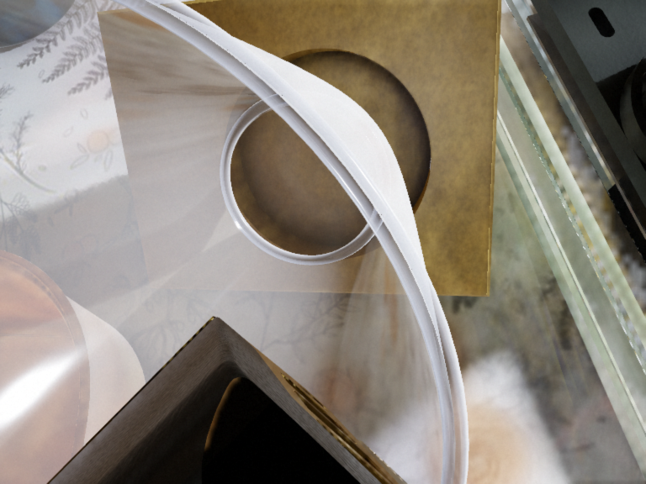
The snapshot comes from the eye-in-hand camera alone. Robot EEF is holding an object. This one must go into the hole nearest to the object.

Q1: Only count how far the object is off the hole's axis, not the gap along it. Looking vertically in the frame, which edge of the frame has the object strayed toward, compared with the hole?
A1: The bottom edge
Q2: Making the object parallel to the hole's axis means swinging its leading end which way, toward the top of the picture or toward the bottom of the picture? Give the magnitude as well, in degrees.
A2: 2° down
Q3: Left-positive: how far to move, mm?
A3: -4.8 mm
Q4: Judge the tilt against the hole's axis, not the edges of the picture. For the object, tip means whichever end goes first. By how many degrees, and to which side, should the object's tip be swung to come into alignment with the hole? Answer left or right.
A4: 2 degrees, left
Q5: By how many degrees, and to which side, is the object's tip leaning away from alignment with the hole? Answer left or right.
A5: 2 degrees, right
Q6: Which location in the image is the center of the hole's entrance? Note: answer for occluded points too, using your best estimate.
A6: [323, 161]
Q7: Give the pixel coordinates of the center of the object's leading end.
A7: [303, 182]
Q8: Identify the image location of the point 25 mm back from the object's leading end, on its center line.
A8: [273, 207]
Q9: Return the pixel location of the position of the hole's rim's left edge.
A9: [224, 158]
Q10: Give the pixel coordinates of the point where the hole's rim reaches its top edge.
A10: [323, 48]
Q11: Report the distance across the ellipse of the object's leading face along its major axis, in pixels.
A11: 179
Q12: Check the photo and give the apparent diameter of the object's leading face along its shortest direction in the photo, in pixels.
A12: 166
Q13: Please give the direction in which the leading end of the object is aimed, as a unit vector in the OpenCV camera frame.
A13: [0.24, -0.35, 0.91]
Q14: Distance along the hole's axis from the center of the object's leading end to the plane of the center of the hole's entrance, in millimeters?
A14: 3.1 mm
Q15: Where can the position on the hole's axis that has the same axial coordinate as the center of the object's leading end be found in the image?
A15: [320, 163]
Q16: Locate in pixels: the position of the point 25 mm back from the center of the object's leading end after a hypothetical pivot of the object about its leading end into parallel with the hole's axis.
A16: [277, 203]
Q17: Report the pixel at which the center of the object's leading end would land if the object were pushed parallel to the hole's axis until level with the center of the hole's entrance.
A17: [306, 179]
